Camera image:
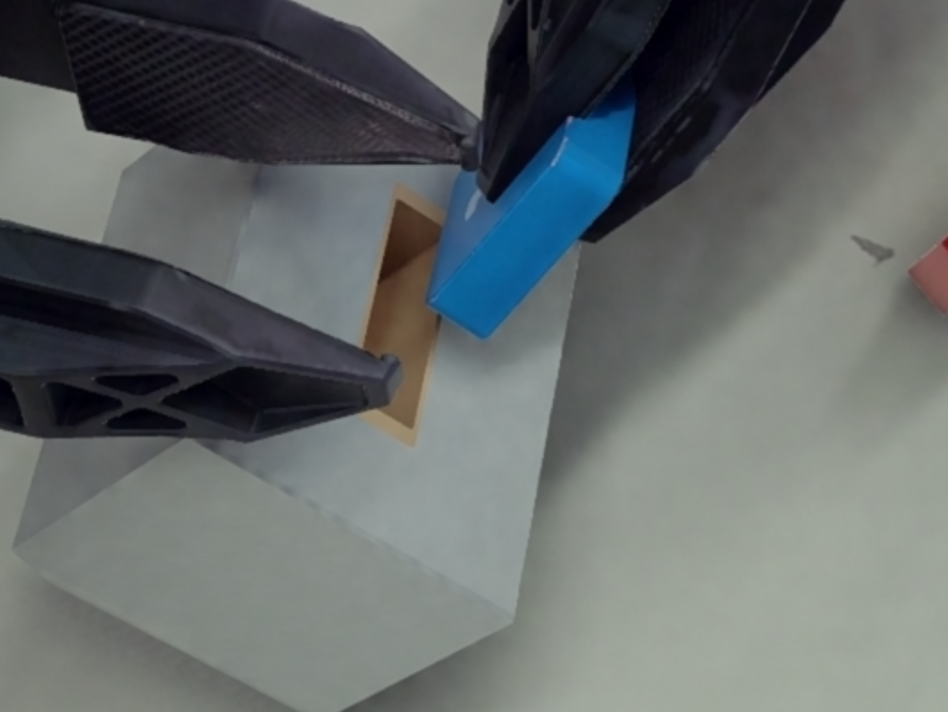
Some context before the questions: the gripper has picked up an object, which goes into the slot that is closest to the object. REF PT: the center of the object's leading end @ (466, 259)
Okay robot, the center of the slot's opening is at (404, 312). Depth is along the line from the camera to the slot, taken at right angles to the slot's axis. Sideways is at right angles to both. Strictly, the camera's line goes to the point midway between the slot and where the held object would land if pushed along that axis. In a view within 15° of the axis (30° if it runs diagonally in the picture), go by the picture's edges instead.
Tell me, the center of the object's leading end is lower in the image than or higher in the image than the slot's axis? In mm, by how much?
1.4 mm higher

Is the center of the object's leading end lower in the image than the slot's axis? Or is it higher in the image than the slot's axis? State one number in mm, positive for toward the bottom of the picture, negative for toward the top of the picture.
-1.4

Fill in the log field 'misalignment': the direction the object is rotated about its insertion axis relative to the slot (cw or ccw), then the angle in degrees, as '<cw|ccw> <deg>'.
cw 9

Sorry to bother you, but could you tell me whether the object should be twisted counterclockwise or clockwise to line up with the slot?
Counterclockwise

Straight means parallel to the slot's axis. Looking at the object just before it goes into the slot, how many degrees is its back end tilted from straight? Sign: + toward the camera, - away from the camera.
-9°

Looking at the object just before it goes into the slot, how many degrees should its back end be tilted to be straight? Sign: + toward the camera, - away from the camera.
+9°

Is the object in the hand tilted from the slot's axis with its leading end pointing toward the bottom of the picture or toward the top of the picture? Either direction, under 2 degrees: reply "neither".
down

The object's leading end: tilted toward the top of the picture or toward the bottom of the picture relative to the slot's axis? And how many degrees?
13 degrees down

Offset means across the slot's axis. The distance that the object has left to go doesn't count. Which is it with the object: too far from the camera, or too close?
Too far from the camera, 11.5 mm.

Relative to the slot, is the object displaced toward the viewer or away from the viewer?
Away from the viewer

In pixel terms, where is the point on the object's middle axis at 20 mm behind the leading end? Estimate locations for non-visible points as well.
(552, 162)

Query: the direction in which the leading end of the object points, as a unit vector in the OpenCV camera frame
[-0.57, 0.61, 0.55]

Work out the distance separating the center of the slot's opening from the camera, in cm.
42.2 cm

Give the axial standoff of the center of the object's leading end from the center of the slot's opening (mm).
3.9

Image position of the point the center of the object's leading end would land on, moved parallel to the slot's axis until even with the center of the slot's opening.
(448, 271)

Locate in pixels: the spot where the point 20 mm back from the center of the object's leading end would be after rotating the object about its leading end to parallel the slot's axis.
(562, 197)
